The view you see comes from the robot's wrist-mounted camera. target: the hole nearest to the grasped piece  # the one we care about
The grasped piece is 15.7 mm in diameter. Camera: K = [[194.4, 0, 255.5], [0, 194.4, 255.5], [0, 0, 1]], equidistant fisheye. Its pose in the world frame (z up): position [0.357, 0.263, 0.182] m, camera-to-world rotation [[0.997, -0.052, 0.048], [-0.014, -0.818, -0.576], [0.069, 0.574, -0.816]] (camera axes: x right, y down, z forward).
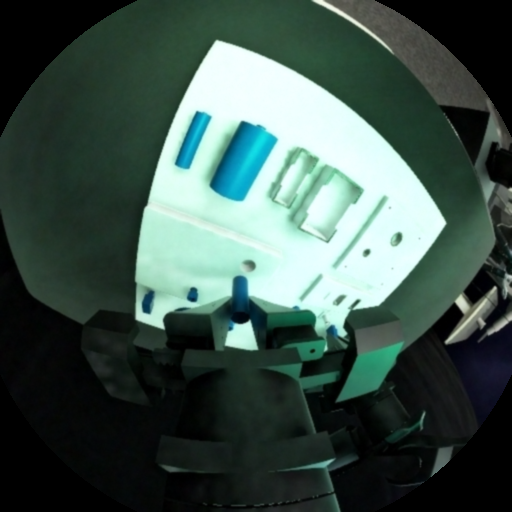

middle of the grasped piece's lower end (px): (240, 281)
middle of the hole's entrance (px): (247, 266)
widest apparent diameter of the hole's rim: 16 px
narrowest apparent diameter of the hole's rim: 12 px
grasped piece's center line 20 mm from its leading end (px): (240, 294)
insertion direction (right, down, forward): [-0.07, -0.57, 0.82]
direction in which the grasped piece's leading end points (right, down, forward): [-0.06, -0.51, 0.85]
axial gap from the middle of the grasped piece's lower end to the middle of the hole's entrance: 17 mm
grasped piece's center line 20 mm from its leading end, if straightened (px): (240, 295)

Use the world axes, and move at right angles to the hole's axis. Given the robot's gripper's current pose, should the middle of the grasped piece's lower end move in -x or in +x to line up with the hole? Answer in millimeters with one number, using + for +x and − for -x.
9

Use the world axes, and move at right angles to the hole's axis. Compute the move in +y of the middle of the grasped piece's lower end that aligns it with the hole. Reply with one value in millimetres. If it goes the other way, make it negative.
5

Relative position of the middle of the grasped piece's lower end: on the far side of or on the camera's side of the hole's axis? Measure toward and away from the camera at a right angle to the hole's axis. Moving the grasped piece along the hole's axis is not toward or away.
far side

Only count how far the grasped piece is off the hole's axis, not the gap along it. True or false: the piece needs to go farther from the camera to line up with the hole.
False

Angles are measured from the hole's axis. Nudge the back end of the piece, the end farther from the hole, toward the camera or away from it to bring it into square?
Away from it

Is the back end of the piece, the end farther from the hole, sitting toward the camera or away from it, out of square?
Toward the camera

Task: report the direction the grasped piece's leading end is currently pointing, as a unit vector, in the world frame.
[0.00, -0.07, -1.00]

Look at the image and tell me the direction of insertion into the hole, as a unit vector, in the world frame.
[0.00, 0.00, -1.00]
